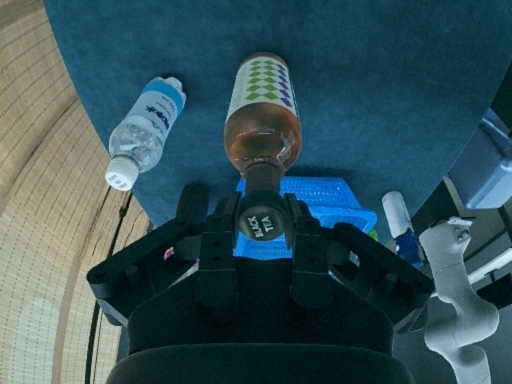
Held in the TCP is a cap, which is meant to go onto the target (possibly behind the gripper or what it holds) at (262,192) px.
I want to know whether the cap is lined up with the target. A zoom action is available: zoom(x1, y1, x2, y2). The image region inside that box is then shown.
zoom(230, 170, 330, 270)
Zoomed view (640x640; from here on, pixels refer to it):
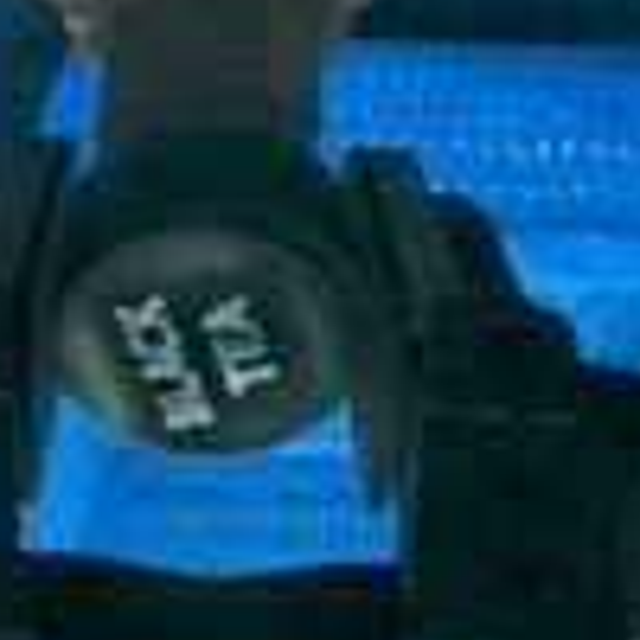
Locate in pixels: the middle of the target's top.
(205, 143)
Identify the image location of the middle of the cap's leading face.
(209, 248)
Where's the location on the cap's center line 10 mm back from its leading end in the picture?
(208, 310)
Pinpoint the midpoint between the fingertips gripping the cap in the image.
(207, 251)
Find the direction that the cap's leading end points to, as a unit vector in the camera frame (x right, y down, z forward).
[0.03, -0.53, 0.85]
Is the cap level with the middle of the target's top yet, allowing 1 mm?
No
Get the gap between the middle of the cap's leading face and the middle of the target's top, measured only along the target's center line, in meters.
0.0129
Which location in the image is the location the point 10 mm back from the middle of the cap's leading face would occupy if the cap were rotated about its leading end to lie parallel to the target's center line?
(207, 335)
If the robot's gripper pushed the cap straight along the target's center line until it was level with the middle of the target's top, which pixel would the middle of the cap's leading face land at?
(211, 144)
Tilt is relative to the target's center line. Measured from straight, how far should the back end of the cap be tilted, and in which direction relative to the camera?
21°, away from the camera
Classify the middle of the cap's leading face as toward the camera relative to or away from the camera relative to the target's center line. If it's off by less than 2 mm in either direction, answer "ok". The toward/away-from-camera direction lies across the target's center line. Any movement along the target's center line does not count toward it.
ok
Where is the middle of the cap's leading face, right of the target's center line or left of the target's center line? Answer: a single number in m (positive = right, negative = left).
0.0006
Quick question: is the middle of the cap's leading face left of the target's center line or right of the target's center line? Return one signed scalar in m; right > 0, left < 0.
0.0006
